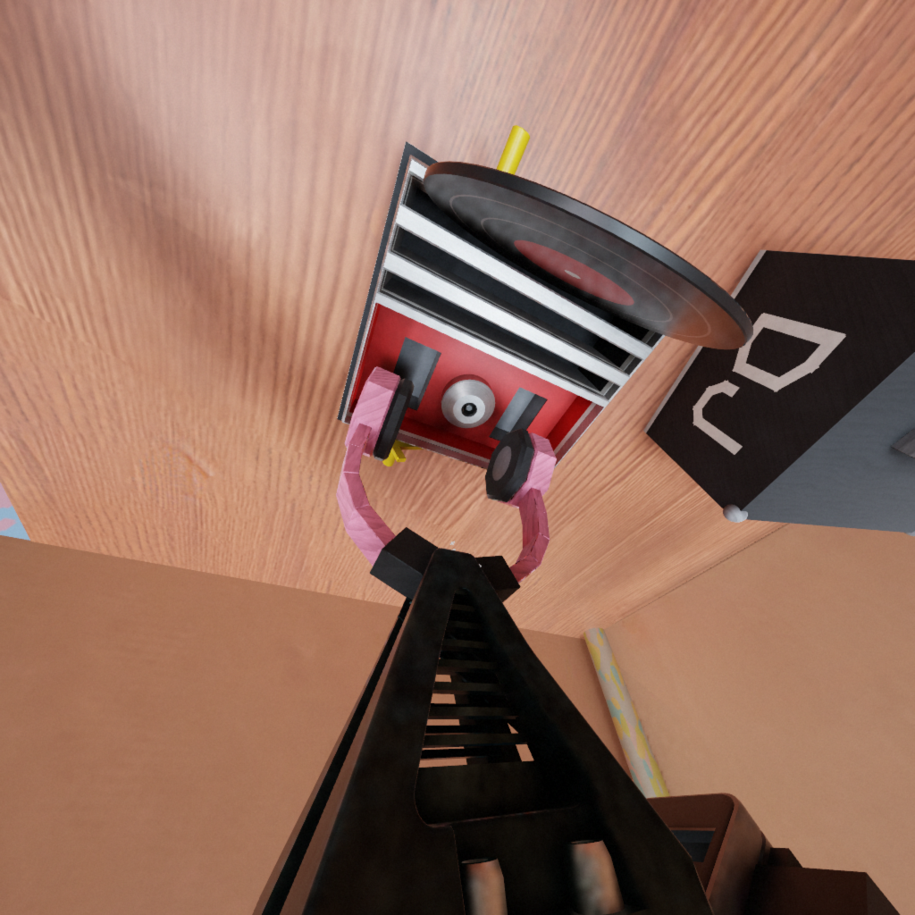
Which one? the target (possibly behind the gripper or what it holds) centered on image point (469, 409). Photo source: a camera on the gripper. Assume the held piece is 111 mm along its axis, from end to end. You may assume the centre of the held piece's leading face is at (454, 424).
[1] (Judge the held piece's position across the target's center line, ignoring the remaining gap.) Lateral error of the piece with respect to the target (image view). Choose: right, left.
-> Left

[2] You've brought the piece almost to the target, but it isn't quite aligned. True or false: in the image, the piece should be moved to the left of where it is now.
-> False

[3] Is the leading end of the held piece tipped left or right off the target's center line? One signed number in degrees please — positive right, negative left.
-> 4.2

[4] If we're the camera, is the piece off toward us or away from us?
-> toward us

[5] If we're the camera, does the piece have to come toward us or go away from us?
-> away from us

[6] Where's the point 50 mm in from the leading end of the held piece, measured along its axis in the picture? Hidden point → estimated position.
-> (451, 476)

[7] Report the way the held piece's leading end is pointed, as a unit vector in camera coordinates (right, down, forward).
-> [0.02, -0.61, 0.79]

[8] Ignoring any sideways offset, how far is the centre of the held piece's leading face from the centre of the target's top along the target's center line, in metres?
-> 0.019 m

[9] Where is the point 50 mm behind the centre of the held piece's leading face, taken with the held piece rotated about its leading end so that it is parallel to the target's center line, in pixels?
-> (458, 476)

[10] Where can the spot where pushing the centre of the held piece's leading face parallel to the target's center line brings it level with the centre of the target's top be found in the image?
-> (452, 409)
